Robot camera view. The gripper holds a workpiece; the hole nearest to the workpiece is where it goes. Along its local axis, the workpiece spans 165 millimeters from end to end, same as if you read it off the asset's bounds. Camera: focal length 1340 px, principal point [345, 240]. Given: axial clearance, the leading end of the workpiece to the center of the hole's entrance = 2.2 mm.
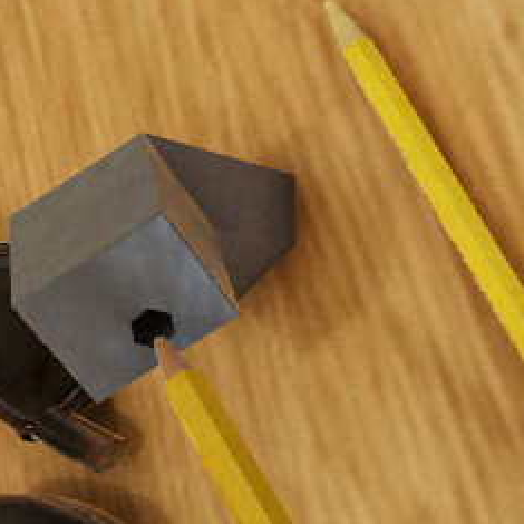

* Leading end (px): [155, 334]
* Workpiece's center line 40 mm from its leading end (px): [242, 486]
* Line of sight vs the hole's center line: 31°
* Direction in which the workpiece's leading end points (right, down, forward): [-0.44, -0.54, 0.71]
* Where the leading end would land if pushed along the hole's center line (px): [154, 328]
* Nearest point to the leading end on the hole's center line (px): [154, 335]

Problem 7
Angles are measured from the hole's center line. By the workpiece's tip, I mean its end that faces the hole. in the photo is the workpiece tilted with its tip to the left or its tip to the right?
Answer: left

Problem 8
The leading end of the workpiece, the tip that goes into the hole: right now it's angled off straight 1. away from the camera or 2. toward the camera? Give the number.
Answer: 2
